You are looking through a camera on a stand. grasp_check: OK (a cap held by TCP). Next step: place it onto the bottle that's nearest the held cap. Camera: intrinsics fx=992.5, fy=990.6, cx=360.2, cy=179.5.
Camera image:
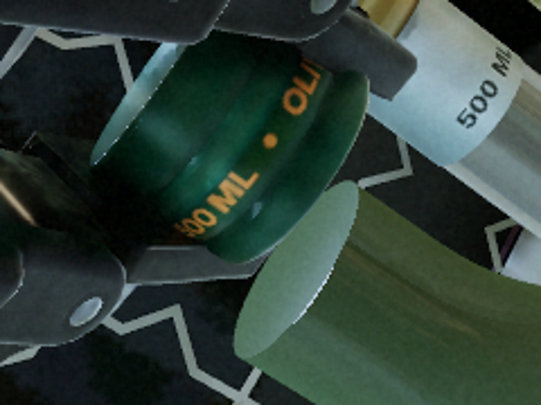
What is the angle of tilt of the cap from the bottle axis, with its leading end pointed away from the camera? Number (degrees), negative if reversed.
2
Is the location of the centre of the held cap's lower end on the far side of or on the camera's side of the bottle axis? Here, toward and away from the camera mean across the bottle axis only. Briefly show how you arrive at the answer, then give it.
Leading end at (300, 170), bottle at (294, 267)
Gap along the axis ≈ 3.1 mm
Pushed straight on, it lands at (319, 183)
Its miss has a component of 26.4 px away from the camera
Scale that way ≈ 2.11 px/mm
Offset = 26.4 / 2.11 = 12.5 mm
Answer: far side
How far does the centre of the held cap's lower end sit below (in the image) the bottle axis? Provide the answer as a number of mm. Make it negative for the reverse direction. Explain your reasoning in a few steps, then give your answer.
Leading end at (300, 170), bottle at (294, 267)
Gap along the axis ≈ 3.1 mm
Pushed straight on, it lands at (319, 183)
Its miss has a component of 83.3 px up in the image
Scale that way ≈ 7.82 px/mm
Offset = 83.3 / 7.82 = 10.7 mm
Answer: -10.7
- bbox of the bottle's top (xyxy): [233, 180, 358, 359]
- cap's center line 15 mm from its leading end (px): (208, 105)
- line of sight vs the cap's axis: 75°
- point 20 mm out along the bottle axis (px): (155, 176)
